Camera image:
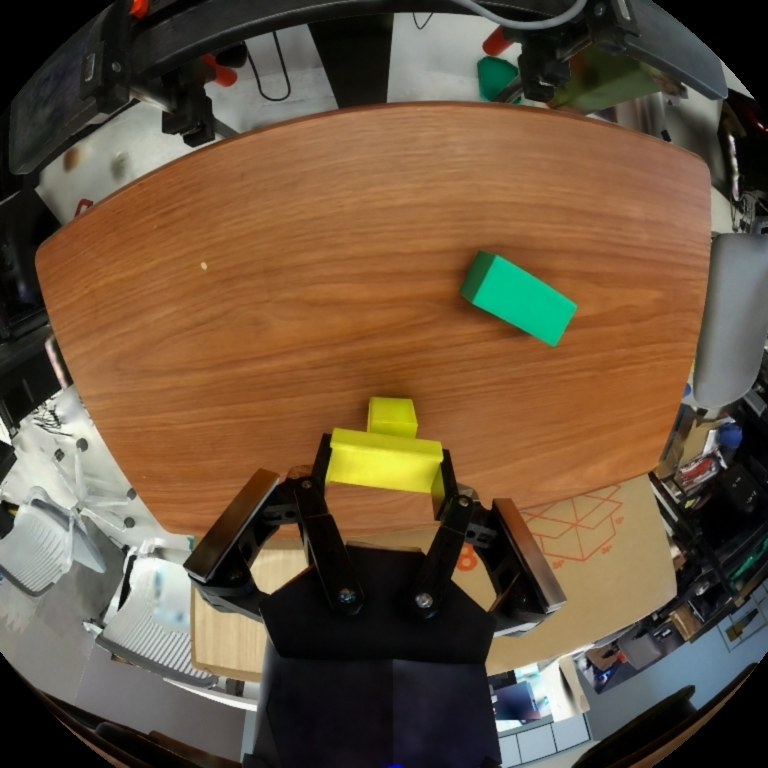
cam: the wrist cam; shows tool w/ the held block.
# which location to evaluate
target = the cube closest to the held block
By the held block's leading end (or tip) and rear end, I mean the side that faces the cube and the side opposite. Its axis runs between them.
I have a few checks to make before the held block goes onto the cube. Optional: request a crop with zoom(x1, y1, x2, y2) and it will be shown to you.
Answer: zoom(300, 370, 450, 520)
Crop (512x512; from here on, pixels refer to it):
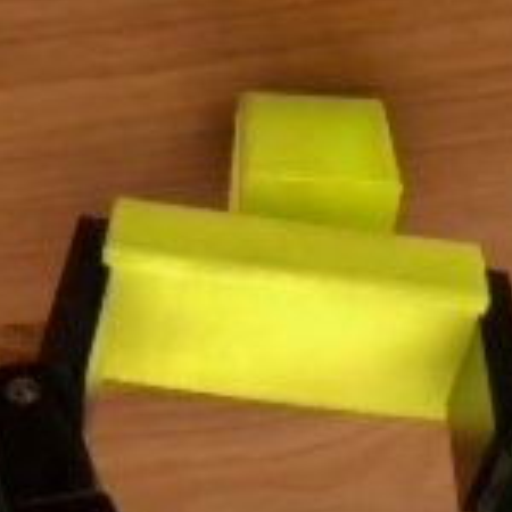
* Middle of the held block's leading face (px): (287, 284)
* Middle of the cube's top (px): (313, 245)
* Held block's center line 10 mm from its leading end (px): (285, 324)
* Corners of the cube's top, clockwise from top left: (237, 175), (404, 183), (382, 308), (228, 302)
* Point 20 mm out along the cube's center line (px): (319, 319)
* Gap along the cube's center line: 14.2 mm
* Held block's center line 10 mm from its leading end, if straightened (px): (289, 323)
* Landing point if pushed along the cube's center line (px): (284, 233)

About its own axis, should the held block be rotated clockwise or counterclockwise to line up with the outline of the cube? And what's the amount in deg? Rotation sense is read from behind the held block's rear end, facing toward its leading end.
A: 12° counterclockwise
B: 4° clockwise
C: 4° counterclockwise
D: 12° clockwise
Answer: C

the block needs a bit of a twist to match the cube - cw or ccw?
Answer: ccw

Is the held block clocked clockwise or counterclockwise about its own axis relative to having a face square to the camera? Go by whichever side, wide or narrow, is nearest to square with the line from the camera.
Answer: Clockwise

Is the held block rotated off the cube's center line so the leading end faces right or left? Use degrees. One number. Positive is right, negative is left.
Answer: 4

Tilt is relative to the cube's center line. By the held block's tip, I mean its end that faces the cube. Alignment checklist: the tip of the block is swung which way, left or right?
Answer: right

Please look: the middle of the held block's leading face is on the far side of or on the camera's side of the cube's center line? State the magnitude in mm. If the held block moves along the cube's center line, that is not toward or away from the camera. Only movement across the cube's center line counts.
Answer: 3.2 mm to the camera's side

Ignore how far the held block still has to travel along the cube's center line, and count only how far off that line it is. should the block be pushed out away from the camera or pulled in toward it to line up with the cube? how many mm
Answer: pushed out away from the camera, 3.2 mm

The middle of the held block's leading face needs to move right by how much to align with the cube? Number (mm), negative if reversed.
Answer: 5.0

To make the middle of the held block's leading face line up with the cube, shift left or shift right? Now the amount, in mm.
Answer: 5.0 mm right
